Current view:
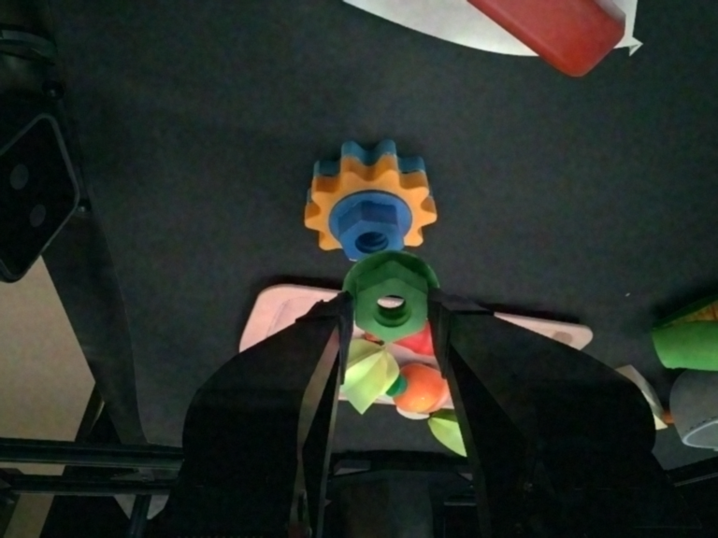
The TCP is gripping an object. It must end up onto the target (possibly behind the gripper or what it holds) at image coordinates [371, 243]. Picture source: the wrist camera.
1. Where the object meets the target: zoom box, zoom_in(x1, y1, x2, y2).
zoom_in(300, 170, 480, 350)
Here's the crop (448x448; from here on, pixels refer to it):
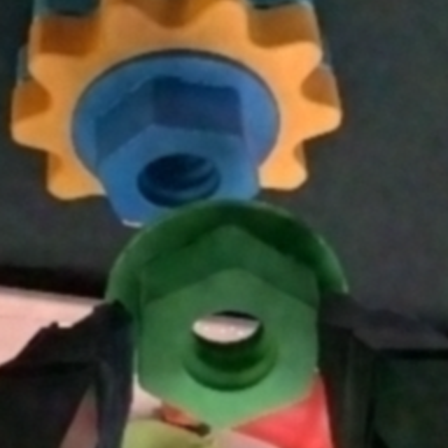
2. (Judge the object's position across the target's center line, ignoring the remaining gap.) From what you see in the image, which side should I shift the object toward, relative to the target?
The left
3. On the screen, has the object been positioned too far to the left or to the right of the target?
It has been positioned too far to the right.
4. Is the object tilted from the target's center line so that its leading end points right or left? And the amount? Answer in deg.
1° right
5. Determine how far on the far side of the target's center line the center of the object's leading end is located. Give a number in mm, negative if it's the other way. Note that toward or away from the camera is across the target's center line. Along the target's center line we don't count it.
0
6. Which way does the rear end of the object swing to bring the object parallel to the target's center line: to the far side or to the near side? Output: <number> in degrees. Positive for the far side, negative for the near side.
23
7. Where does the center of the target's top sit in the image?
[178, 182]
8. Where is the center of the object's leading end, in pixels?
[225, 302]
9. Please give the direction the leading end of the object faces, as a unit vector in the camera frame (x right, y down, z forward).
[0.03, -0.49, 0.87]
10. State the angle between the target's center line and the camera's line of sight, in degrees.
49
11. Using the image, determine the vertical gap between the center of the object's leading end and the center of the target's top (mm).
24
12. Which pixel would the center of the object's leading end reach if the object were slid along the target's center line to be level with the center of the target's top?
[214, 178]
